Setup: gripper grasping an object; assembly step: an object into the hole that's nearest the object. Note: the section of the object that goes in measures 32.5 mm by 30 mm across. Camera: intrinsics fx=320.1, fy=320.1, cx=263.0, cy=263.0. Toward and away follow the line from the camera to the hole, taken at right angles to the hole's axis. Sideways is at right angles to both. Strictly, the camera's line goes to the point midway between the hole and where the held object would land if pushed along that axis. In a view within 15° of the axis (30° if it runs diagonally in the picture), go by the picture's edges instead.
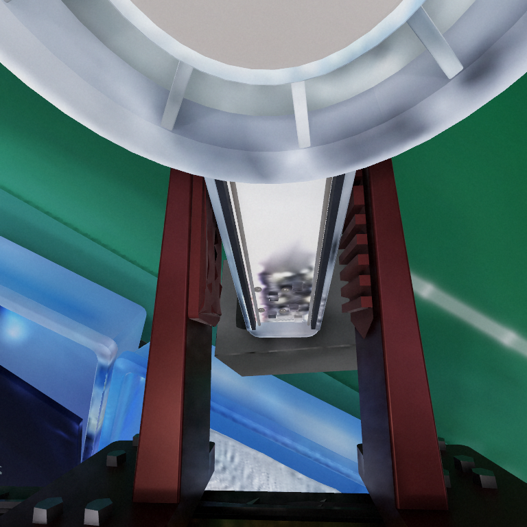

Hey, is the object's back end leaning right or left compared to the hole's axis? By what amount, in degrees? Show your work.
Leading end at (282, 301)
50 mm back along its center line: (280, 228)
If it were straight, that would be at (246, 232)
The difference has a component of 31.7 px right
At about 3.27 px/mm, that's 31.7 / 3.27 = 9.7 mm
Its back end leans asin(9.7 / 50) = 11° that way, so its leading end points left
Answer: right, 11°
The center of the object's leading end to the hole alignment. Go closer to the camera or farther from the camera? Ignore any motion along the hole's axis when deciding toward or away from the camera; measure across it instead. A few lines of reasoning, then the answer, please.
Leading end at (282, 301), hole at (267, 294)
Gap along the axis ≈ 7.2 mm
Pushed straight in, it lands at (286, 308)
Its miss has a component of 21.6 px closer to the camera
Scale that way ≈ 1.91 px/mm
Offset = 21.6 / 1.91 = 11.3 mm
Answer: farther
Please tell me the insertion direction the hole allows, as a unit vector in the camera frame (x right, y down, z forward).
[0.27, 0.52, 0.81]
